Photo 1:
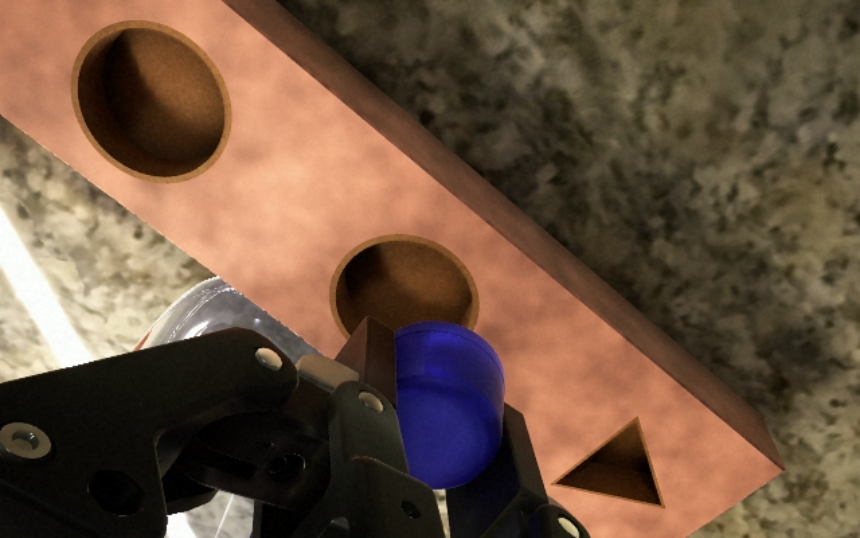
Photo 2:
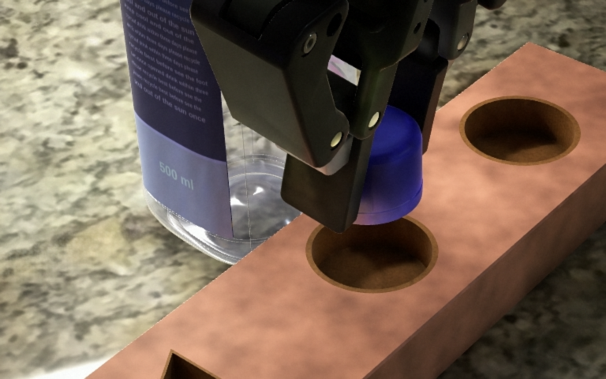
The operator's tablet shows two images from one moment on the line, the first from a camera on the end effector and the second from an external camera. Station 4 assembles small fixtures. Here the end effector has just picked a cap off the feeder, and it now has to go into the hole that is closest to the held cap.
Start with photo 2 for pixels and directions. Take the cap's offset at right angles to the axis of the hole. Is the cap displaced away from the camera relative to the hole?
No
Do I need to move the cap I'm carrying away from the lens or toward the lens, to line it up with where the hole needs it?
I need to move it away from the lens.
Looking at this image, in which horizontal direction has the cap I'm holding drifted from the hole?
To the left.
